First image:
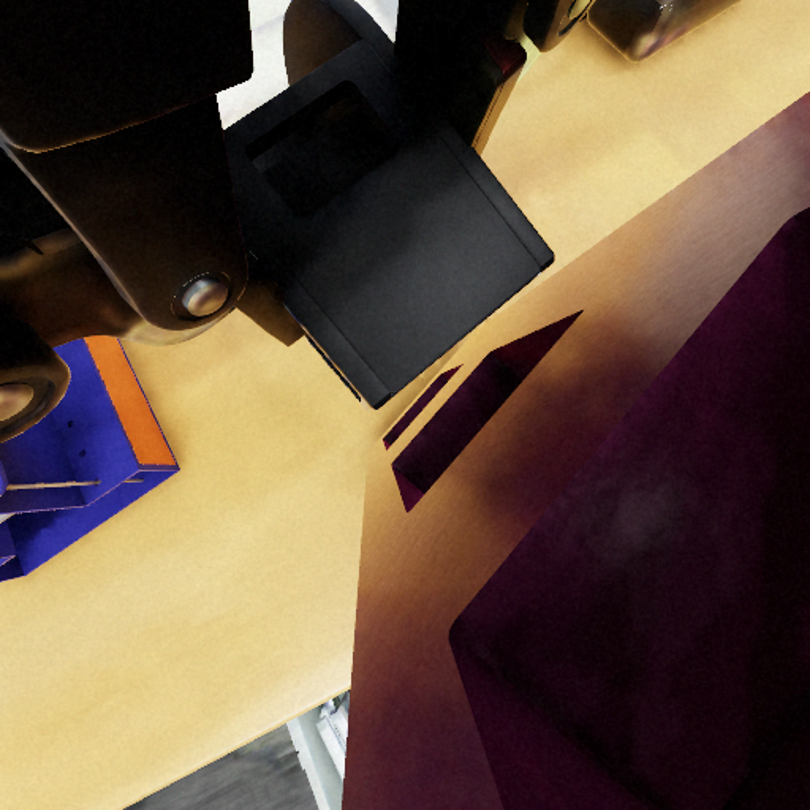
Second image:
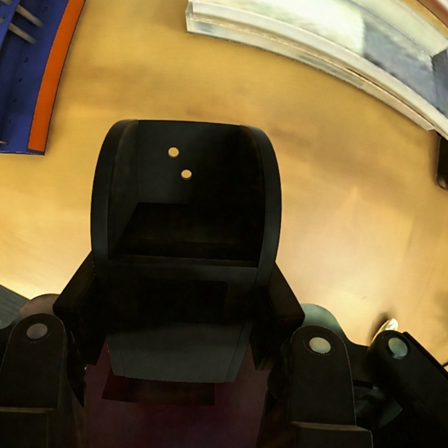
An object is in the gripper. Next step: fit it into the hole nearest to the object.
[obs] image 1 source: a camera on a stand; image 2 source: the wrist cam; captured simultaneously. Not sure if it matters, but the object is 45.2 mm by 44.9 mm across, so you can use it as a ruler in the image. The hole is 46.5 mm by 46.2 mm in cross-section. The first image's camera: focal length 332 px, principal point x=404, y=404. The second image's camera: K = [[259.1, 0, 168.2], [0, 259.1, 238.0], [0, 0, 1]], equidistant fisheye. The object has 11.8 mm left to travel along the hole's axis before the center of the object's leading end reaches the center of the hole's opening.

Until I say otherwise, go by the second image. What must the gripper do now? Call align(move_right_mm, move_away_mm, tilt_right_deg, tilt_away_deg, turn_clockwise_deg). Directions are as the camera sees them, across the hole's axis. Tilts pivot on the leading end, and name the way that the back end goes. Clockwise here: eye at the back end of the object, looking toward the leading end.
align(-7.6, -1.6, -8, 2, 2)

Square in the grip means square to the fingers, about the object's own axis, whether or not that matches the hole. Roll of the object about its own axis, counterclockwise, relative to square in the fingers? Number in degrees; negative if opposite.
1

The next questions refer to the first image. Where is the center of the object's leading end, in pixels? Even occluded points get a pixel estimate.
x=441, y=354

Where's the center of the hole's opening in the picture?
x=461, y=407

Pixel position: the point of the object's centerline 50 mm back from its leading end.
x=307, y=189

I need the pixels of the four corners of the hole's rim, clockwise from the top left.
x=489, y=351, x=586, y=308, x=407, y=514, x=390, y=464

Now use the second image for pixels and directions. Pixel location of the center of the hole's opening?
x=163, y=359

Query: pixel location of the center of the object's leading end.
x=176, y=336

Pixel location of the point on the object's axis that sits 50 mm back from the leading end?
x=184, y=229

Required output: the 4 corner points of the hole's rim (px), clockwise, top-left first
x=125, y=322, x=213, y=321, x=215, y=405, x=100, y=398

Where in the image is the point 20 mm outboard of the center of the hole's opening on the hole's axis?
x=156, y=329

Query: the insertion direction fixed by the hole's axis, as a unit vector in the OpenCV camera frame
[0.11, 0.89, 0.45]

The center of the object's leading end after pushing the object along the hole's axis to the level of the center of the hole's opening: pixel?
x=179, y=353

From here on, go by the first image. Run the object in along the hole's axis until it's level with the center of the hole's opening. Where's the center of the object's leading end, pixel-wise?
x=476, y=386
